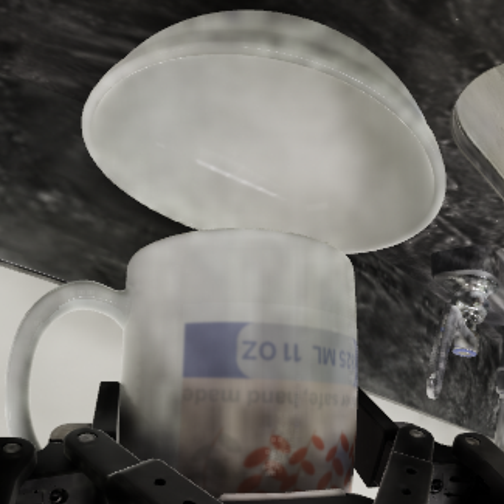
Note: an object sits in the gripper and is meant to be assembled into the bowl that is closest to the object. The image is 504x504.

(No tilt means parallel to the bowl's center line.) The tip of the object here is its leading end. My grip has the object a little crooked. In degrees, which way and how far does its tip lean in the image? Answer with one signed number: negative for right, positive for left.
12°
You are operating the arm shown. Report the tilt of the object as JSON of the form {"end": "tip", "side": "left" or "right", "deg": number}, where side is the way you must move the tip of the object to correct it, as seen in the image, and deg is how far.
{"end": "tip", "side": "right", "deg": 12}
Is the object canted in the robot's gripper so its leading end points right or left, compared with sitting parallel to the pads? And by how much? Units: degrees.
right, 2°
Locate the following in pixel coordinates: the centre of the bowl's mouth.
x=258, y=181
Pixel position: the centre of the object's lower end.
x=240, y=271
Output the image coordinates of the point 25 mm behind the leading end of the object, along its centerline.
x=239, y=339
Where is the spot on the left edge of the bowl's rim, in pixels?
x=94, y=152
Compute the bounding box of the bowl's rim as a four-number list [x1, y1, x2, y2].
[90, 57, 435, 252]
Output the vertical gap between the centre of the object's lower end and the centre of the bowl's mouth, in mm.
37.5 mm
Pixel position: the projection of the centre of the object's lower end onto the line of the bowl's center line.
x=239, y=270
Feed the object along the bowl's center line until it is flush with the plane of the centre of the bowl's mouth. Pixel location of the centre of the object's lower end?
x=259, y=182
